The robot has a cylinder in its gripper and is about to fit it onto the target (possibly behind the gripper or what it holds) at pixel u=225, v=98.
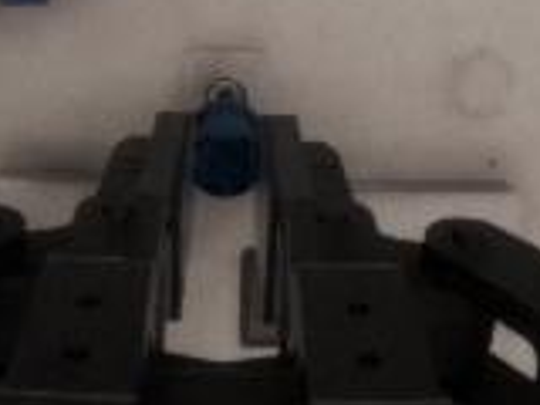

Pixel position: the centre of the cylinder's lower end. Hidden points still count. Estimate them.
(225, 132)
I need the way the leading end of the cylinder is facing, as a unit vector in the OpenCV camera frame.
[0.00, -0.32, 0.95]
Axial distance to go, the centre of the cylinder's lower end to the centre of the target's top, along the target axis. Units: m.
Hard to tell when looking along the axis: about 0.000 to 0.010 m. A look from the side would help.
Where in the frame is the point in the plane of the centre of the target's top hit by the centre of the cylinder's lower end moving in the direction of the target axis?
(225, 127)
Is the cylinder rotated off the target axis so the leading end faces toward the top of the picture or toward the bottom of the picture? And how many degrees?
14° up
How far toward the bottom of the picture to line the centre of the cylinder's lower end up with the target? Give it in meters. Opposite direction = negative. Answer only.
-0.006
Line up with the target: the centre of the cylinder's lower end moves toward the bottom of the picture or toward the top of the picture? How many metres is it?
0.006 m up
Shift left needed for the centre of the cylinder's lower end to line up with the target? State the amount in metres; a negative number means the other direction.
0.000
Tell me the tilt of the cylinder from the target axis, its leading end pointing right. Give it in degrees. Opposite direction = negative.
0
